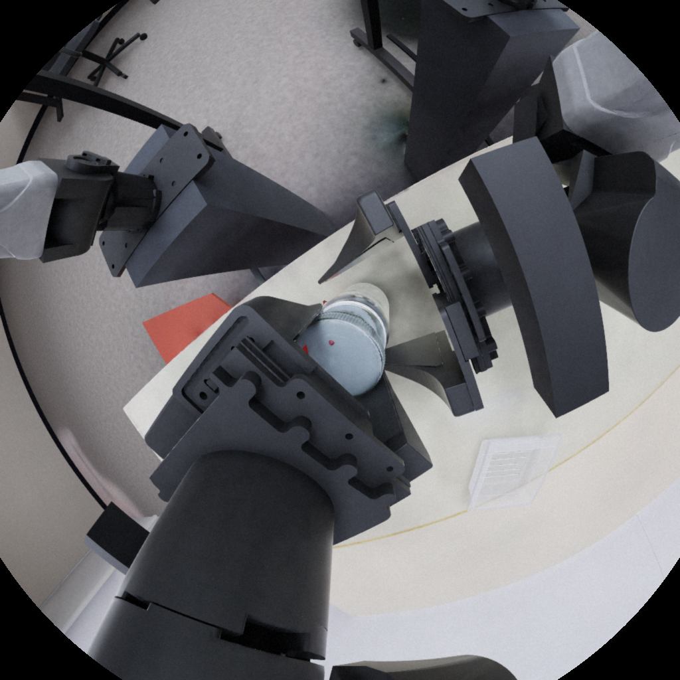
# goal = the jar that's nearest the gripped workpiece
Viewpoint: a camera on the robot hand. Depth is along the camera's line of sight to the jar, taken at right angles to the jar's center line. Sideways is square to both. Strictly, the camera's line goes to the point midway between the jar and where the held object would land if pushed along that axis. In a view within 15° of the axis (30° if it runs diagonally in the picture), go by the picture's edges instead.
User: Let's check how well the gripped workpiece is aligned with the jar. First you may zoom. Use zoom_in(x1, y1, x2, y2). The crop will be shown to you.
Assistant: zoom_in(270, 260, 440, 430)
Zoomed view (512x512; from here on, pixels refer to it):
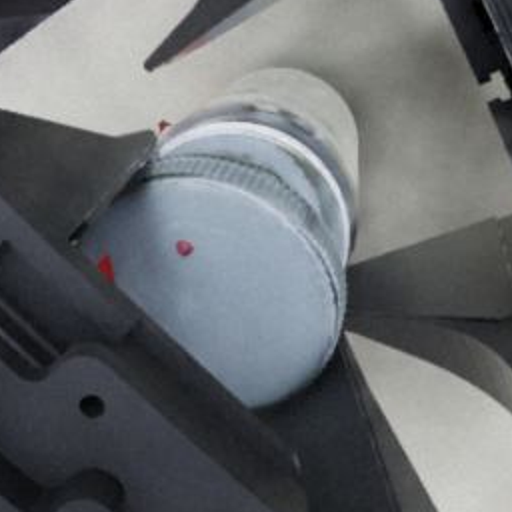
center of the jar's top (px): (231, 242)
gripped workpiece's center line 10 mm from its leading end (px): (197, 305)
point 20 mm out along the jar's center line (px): (215, 275)
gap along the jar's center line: 7 mm
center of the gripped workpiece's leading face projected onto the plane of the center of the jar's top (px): (218, 267)
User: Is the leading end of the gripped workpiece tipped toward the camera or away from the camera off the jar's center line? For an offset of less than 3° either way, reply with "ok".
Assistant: toward
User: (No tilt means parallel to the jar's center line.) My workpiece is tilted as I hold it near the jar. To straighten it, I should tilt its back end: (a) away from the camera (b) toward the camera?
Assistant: b
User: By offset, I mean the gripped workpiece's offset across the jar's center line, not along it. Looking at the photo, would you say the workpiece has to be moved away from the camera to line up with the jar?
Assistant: No
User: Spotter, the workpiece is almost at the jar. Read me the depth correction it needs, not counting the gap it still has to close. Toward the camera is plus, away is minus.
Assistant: +6 mm
